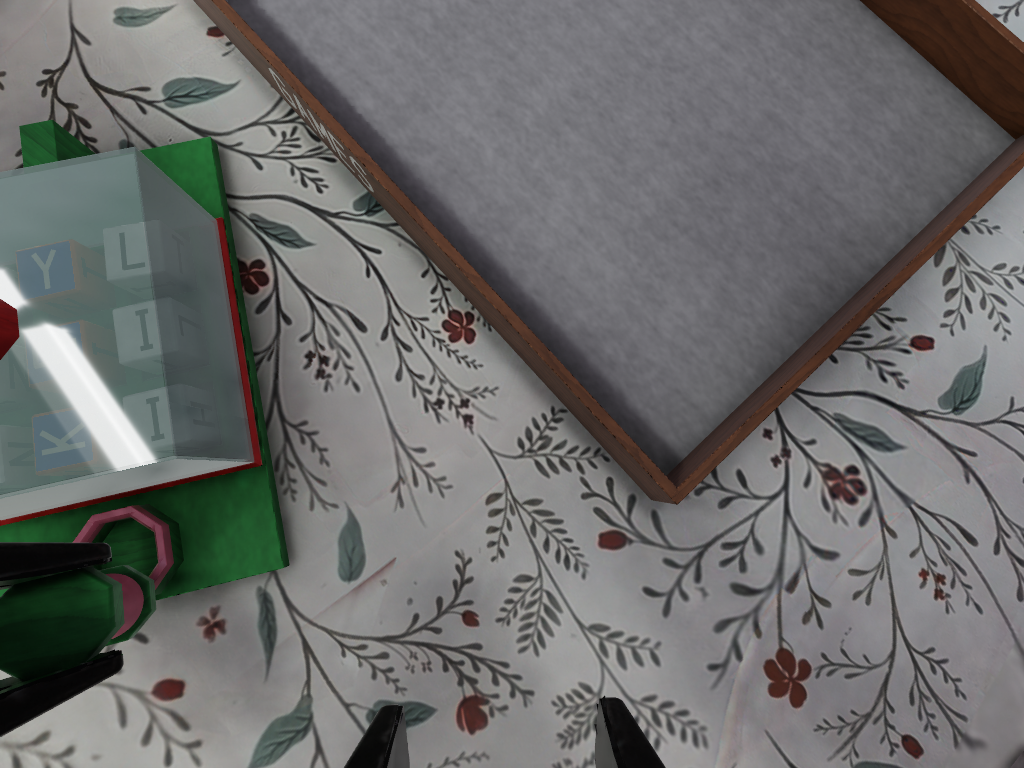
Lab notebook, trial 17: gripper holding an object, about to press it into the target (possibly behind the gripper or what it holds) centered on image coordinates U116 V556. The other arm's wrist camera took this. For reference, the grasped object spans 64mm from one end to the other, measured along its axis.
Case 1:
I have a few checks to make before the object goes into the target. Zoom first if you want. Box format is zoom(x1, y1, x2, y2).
zoom(0, 468, 300, 768)
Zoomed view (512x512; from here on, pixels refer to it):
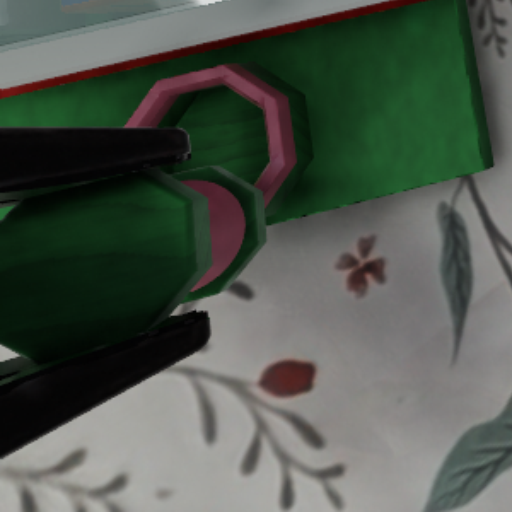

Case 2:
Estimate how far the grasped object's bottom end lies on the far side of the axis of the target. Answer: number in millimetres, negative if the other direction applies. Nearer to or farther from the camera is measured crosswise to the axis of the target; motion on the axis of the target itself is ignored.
-5

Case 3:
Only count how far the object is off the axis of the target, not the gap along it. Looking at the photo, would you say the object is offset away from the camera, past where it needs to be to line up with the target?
No

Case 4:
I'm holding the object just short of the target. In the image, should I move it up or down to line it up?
up

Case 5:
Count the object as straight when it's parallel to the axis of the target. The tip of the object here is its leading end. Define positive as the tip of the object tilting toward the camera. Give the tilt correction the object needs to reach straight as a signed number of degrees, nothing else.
25

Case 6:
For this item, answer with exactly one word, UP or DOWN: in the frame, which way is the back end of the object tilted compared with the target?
UP

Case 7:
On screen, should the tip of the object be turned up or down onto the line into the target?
up

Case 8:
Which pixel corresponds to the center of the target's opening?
[199, 151]

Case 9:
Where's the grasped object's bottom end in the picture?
[195, 233]

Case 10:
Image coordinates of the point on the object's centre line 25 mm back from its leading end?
[162, 241]

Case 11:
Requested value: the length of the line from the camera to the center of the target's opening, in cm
23.4 cm

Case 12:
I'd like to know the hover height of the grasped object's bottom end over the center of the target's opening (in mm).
11

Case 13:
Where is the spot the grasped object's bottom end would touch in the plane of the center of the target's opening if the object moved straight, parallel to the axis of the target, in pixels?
[236, 219]

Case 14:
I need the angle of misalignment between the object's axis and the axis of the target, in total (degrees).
25
